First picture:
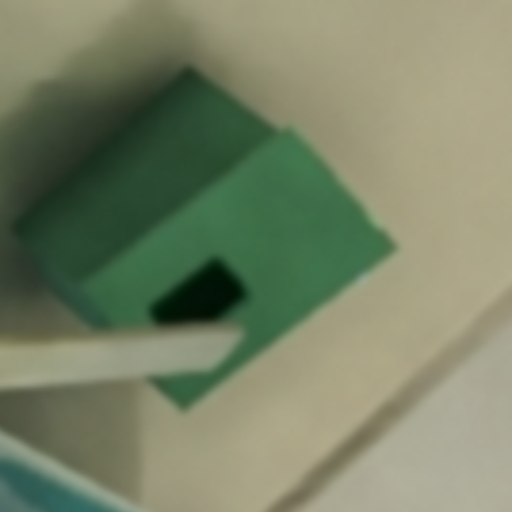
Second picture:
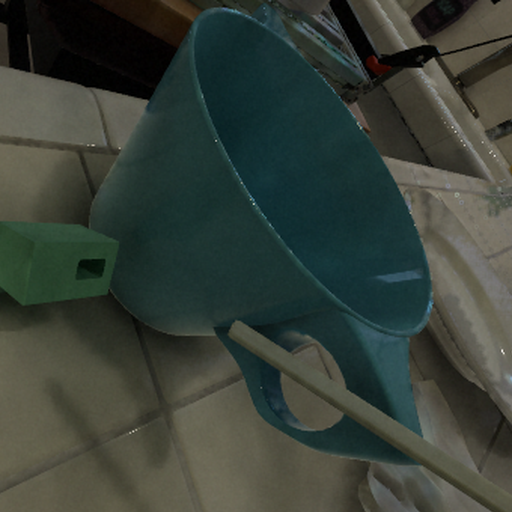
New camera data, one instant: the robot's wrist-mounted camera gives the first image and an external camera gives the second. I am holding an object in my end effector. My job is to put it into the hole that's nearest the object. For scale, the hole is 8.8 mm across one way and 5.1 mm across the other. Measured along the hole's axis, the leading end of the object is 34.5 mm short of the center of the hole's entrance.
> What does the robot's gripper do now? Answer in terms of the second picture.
Swing the object's rear end 7° up in the image and 26° towards the camera, pivoting on its leading end. Roll it 9° clockwise, as seen from its rear end. Move the object 2.9 mm down in the image. Then slide it straight in.

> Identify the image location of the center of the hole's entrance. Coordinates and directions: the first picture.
(200, 303)

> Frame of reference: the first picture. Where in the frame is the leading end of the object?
(225, 345)

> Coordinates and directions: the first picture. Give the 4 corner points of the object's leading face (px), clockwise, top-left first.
(238, 319), (249, 330), (212, 371), (201, 360)

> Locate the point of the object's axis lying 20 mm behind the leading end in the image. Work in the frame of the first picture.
(116, 351)

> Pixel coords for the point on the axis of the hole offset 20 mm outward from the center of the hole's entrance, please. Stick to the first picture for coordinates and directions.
(211, 306)

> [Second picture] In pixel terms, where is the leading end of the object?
(231, 327)

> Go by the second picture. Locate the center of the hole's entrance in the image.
(91, 269)

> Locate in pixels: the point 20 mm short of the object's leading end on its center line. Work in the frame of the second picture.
(353, 407)

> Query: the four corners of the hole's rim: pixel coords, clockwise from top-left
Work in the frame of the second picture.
(79, 259), (106, 258), (102, 277), (74, 280)

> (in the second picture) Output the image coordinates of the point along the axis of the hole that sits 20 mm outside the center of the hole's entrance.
(155, 304)

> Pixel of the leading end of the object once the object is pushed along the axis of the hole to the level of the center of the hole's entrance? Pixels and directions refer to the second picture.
(97, 259)

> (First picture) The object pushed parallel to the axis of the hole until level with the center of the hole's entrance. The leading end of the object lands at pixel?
(205, 334)
